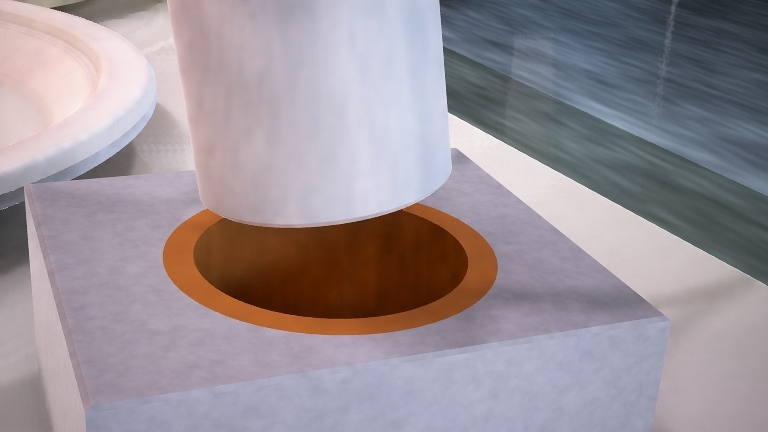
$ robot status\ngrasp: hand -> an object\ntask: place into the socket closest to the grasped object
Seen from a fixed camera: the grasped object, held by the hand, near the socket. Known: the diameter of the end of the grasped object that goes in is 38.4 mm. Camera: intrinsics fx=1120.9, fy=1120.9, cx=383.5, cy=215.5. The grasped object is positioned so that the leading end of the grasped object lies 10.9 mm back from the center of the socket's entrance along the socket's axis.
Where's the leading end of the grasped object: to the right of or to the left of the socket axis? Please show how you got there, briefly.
Leading end at (326, 183), socket at (331, 252)
Gap along the axis ≈ 10.9 mm
Pushed straight in, it lands at (324, 248)
Its miss has a component of 7.7 px left
Scale that way ≈ 6.44 px/mm
Offset = 7.7 / 6.44 = 1.2 mm
Answer: left

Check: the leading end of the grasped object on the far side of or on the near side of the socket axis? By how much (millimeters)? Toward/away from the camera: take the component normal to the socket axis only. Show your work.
Leading end at (326, 183), socket at (331, 252)
Gap along the axis ≈ 10.9 mm
Pushed straight in, it lands at (324, 248)
Its miss has a component of 3.5 px to the far side
Scale that way ≈ 2.77 px/mm
Offset = 3.5 / 2.77 = 1.3 mm
Answer: far side, 1.3 mm

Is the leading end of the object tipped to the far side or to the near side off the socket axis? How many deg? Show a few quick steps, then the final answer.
Leading end at (326, 183)
20 mm back along its center line: (311, 54)
If it were straight, that would be at (331, 56)
The difference has a component of 2.0 px to the far side
At about 1.87 px/mm, that's 2.0 / 1.87 = 1.1 mm
Its top leans asin(1.1 / 20) = 3° that way, so its leading end points to the near side
Answer: near side, 3°

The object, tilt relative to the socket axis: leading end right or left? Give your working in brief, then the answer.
Leading end at (326, 183)
20 mm back along its center line: (311, 54)
If it were straight, that would be at (331, 56)
The difference has a component of 20.8 px left
At about 6.89 px/mm, that's 20.8 / 6.89 = 3.0 mm
Its top leans asin(3.0 / 20) = 9° that way, so its leading end points right
Answer: right
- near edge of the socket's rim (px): (329, 318)
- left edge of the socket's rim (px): (194, 246)
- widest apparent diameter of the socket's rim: 274 px
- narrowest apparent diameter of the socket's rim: 119 px
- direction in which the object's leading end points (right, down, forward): [0.10, 0.93, 0.35]
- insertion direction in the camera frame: [-0.06, 0.91, 0.40]
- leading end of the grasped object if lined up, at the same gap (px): (334, 187)
